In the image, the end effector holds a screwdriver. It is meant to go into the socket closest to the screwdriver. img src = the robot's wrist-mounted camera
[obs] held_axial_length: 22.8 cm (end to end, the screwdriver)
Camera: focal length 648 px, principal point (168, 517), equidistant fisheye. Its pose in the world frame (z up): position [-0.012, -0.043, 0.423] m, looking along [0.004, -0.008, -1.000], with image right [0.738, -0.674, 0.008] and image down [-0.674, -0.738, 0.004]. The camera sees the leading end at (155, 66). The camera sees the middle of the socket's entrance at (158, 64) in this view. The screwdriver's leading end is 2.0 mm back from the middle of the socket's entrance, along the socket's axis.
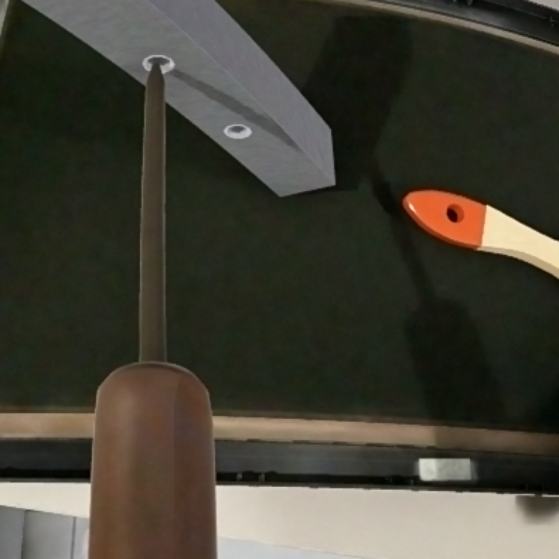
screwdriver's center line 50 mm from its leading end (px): (154, 179)
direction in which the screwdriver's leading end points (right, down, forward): [0.00, -0.97, 0.26]
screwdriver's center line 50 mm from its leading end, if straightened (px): (150, 208)
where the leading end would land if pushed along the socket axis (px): (156, 61)
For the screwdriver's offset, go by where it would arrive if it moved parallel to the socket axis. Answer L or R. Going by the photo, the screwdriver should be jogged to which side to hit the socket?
R
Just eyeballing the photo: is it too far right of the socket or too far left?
It's too far left.
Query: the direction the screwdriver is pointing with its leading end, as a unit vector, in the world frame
[0.65, 0.71, -0.26]
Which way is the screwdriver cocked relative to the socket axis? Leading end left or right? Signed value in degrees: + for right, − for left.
-1
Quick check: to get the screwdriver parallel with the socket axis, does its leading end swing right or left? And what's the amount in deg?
right, 1 deg
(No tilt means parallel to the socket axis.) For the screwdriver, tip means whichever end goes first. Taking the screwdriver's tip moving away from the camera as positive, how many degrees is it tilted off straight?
15°
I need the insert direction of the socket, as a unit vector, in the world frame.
[0.69, 0.72, 0.00]
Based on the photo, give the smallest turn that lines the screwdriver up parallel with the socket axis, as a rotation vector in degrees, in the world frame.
[11, -10, -1]
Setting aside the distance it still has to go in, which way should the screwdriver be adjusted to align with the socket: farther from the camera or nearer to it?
Farther
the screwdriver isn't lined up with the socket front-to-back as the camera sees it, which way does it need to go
back, away from the camera
